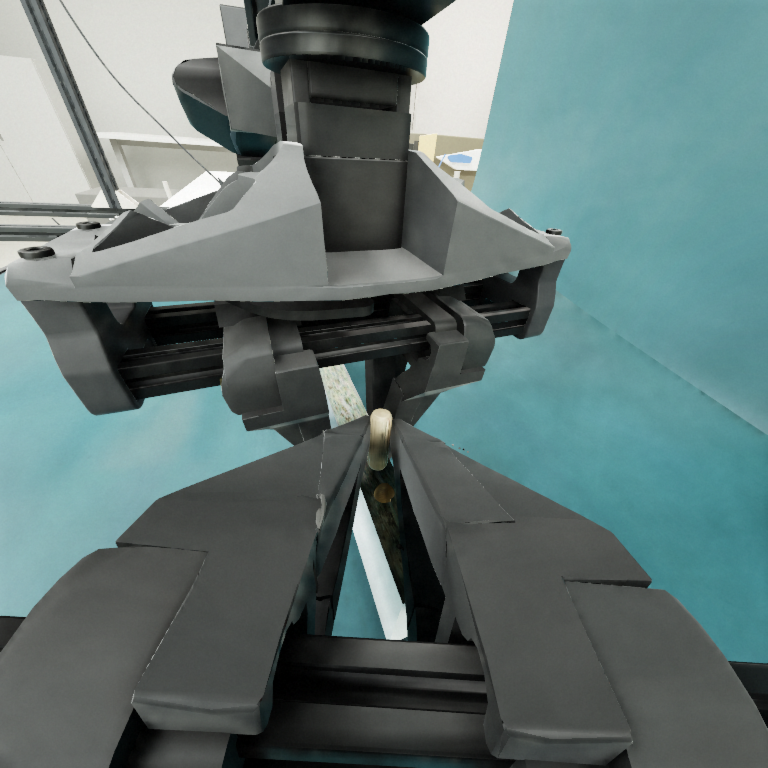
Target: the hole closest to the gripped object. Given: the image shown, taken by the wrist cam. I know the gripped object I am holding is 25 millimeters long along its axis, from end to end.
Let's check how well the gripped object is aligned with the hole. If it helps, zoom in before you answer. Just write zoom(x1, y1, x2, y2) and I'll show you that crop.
zoom(320, 380, 450, 510)
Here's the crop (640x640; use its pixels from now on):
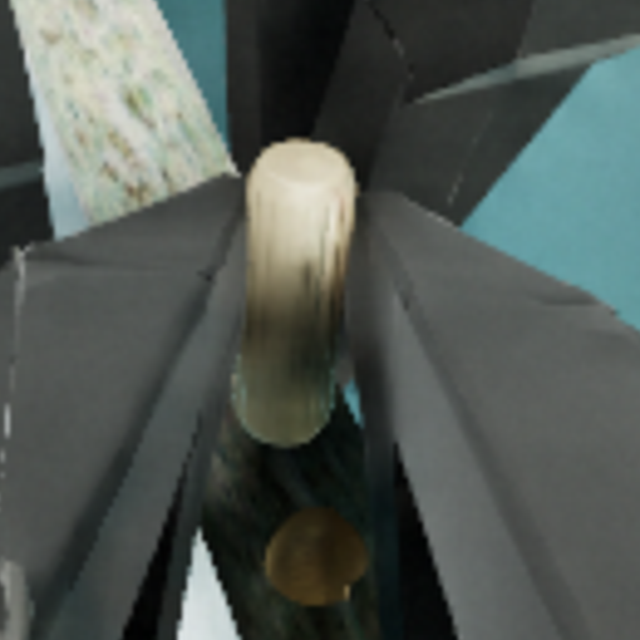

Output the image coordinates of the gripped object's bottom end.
x=281, y=421

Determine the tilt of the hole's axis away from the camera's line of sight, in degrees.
31.3

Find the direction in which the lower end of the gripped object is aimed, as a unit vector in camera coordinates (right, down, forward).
[-0.08, 0.90, 0.44]

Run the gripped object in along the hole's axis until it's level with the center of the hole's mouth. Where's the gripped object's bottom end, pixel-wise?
x=279, y=445

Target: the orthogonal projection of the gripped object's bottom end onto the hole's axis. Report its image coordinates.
x=319, y=531

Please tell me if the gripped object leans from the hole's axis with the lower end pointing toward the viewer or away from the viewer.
toward

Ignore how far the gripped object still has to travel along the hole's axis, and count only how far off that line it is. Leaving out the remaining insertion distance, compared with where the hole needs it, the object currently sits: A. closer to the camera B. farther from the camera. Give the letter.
B
